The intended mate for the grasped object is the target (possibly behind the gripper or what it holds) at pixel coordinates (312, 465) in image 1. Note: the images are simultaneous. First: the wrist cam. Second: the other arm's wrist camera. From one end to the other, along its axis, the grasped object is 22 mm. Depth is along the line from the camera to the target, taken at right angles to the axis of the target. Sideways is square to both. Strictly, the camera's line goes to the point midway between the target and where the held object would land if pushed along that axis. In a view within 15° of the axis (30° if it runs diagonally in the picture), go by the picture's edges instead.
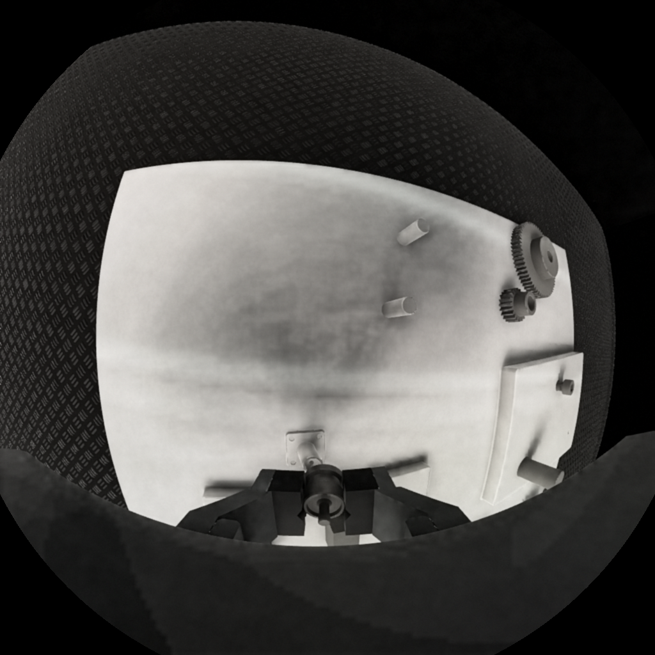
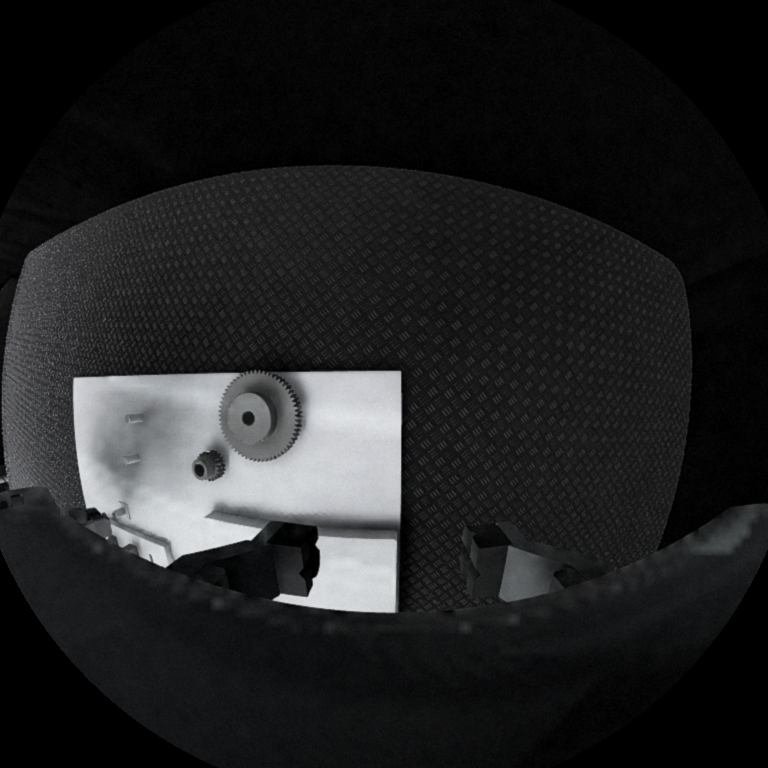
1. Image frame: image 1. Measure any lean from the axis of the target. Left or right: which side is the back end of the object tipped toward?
Left

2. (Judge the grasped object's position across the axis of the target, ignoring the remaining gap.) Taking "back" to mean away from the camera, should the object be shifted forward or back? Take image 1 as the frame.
forward

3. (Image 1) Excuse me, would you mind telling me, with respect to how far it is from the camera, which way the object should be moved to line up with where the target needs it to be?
Nearer the camera

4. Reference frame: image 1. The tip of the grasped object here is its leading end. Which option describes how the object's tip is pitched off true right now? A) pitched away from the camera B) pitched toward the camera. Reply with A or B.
B

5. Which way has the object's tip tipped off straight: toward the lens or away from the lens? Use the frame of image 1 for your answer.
Toward the lens, by 3°.

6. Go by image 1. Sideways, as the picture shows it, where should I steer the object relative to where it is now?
Further left

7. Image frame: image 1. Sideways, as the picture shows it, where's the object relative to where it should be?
Too far right
